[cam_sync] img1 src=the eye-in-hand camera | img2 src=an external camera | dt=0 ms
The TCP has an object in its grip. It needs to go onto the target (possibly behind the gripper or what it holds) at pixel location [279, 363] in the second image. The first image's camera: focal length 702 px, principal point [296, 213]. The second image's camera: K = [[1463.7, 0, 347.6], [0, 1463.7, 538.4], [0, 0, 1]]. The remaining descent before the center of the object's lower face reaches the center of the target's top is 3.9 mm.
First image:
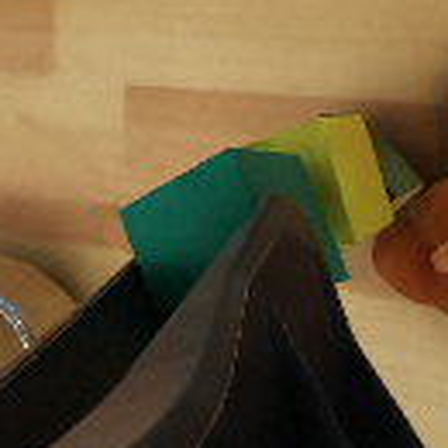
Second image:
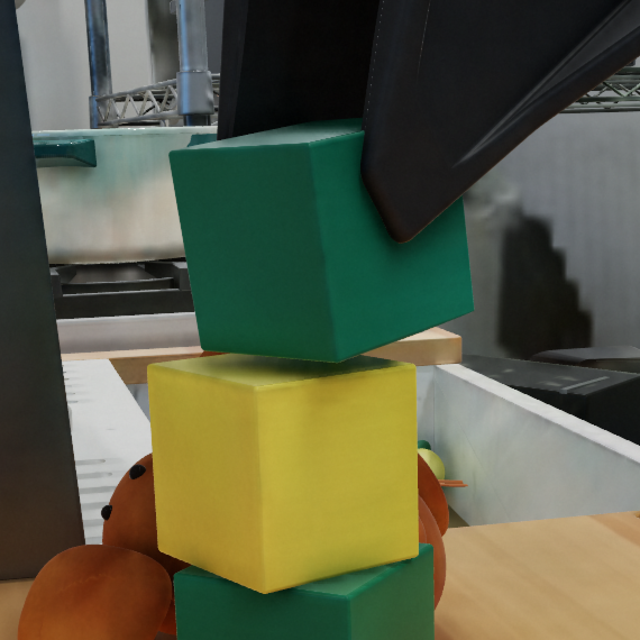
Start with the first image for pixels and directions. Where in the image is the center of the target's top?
[279, 198]
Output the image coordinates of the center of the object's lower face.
[271, 241]
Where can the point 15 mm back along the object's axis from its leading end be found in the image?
[236, 246]
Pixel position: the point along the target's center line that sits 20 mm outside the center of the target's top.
[236, 212]
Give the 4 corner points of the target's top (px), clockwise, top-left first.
[207, 157], [318, 116], [358, 243], [244, 274]
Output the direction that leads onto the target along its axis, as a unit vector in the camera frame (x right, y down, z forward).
[0.41, -0.16, 0.90]
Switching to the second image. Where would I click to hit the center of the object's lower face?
[338, 332]
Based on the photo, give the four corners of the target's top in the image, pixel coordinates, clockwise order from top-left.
[143, 363], [300, 343], [419, 363], [254, 387]
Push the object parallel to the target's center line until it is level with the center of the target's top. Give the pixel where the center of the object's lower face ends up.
[338, 359]
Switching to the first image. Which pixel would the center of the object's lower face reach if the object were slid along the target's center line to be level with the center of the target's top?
[279, 238]
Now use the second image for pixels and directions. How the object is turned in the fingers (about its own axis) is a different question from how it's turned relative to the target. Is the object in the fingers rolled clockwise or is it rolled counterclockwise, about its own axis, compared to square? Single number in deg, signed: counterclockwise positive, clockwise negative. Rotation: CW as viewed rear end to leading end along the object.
3
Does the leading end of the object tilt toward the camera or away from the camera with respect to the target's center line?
Away
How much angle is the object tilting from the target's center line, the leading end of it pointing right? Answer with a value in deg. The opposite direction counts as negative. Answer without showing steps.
6
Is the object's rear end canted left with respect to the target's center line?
Yes
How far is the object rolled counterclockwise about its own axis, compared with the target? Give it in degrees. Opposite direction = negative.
9
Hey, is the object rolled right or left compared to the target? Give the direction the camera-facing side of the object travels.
Right
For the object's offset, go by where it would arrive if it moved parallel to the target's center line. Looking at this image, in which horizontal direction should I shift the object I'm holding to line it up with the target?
To the left.
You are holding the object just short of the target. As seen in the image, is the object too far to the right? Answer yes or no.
Yes
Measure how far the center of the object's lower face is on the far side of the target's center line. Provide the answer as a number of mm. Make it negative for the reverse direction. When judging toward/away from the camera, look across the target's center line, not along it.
2
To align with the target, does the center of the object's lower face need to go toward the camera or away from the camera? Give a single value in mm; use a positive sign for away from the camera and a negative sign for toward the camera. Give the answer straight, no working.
-2
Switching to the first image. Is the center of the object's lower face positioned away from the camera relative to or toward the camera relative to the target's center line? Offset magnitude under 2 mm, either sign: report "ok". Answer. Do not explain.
Away
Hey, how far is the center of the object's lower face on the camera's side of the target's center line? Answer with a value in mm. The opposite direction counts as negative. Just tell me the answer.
-4
